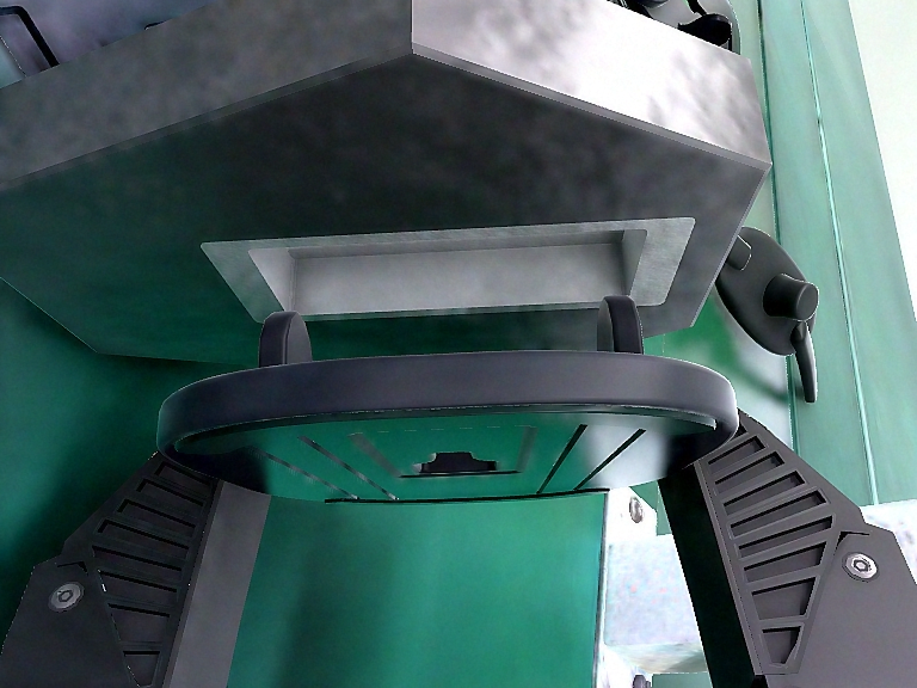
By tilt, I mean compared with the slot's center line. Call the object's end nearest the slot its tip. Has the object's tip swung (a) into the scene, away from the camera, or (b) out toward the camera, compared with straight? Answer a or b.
b

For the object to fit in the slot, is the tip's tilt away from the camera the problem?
No

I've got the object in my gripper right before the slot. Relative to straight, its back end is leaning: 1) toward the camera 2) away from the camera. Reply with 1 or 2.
2

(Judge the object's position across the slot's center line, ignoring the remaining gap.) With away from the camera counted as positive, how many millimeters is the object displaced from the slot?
-2.7 mm

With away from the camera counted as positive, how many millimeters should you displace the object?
2.7 mm

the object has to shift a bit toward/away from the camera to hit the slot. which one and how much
away, 2.7 mm
